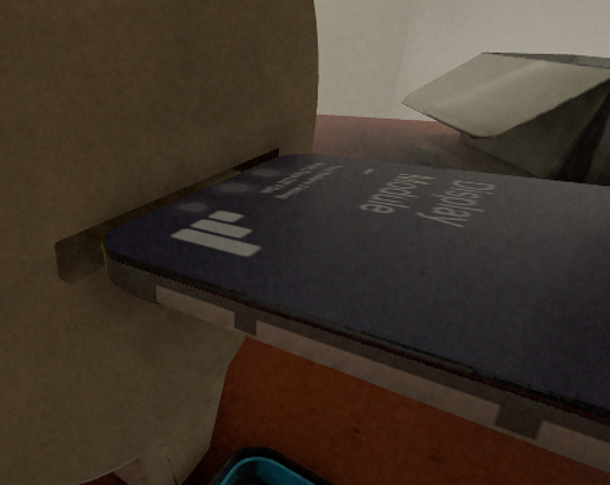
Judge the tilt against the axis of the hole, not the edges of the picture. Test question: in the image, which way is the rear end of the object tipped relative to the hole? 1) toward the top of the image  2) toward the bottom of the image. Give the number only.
1
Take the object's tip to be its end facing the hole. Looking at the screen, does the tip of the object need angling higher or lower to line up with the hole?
Higher
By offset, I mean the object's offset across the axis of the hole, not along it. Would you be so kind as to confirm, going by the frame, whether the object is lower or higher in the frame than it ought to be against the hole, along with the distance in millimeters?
Higher, 1 mm
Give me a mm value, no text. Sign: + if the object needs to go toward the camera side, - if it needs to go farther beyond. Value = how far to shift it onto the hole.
2
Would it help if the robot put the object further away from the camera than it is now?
No
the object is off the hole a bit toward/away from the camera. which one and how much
away, 2 mm
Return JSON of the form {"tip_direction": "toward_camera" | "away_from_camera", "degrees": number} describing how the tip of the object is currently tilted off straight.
{"tip_direction": "away_from_camera", "degrees": 2}
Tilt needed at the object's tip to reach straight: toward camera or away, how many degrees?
Toward, 2°
